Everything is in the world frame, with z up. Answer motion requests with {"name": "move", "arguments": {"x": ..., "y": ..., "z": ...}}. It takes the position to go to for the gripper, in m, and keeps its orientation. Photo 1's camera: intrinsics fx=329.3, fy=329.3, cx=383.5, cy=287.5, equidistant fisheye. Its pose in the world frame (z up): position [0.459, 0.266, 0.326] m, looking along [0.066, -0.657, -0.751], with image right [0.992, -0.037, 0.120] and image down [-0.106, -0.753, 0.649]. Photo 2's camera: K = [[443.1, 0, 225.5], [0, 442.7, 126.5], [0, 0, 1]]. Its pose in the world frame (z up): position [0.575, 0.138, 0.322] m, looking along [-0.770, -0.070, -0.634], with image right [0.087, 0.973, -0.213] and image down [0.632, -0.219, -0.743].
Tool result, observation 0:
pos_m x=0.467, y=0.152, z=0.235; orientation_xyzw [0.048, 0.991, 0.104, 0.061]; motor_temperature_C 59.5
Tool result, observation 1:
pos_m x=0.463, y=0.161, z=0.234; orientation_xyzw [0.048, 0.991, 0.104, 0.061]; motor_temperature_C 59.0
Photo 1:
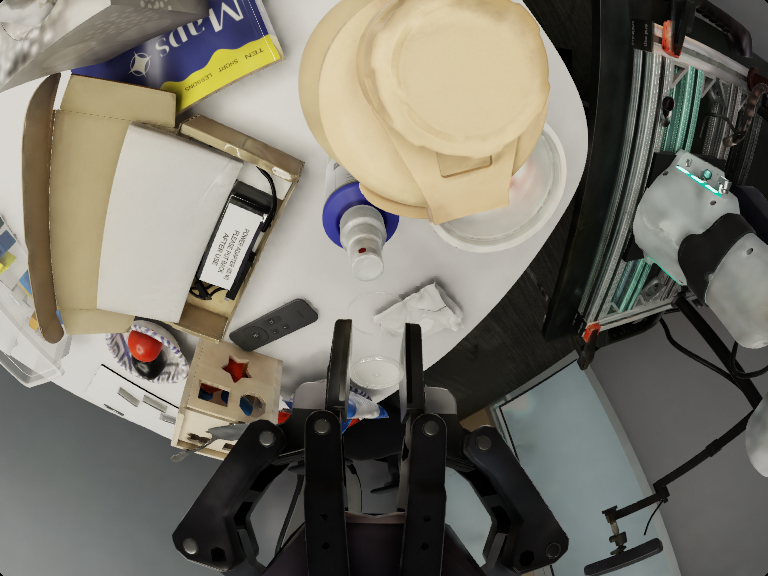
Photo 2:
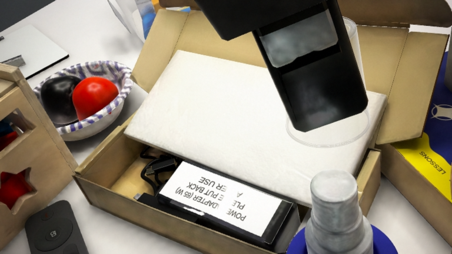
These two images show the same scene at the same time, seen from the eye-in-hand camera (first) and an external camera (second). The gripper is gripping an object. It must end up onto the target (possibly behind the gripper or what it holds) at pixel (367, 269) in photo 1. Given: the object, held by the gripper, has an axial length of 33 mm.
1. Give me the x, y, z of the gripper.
x=0.463, y=0.161, z=0.234

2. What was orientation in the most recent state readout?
[0.048, 0.991, 0.104, 0.061]

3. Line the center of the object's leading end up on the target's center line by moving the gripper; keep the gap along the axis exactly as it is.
{"name": "move", "arguments": {"x": 0.461, "y": 0.161, "z": 0.234}}
